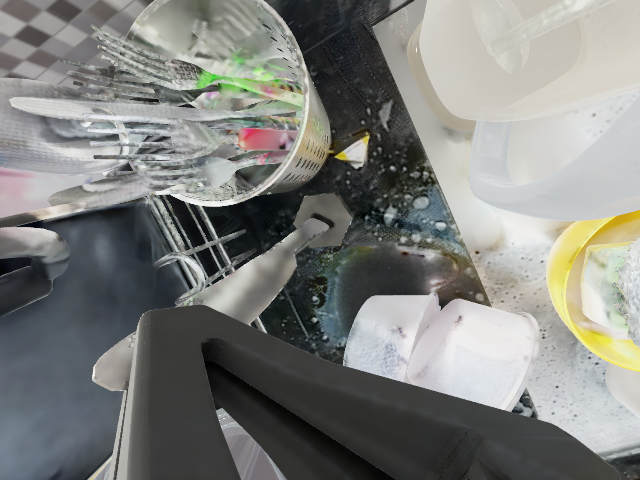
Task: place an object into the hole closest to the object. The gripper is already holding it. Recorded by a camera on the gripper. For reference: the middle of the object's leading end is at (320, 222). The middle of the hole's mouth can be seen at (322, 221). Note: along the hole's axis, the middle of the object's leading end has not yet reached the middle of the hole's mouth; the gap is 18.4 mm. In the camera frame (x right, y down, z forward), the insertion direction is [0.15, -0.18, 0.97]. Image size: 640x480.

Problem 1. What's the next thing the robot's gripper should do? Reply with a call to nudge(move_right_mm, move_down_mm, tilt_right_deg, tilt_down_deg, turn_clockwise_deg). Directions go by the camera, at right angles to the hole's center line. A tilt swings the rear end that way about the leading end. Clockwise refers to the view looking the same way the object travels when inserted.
nudge(-1.3, 1.4, 0, -1, 0)
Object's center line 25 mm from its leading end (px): (315, 226)
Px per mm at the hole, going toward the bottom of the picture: 1.1
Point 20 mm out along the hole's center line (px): (318, 224)
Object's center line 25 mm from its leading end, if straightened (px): (315, 226)
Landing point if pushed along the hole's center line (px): (323, 219)
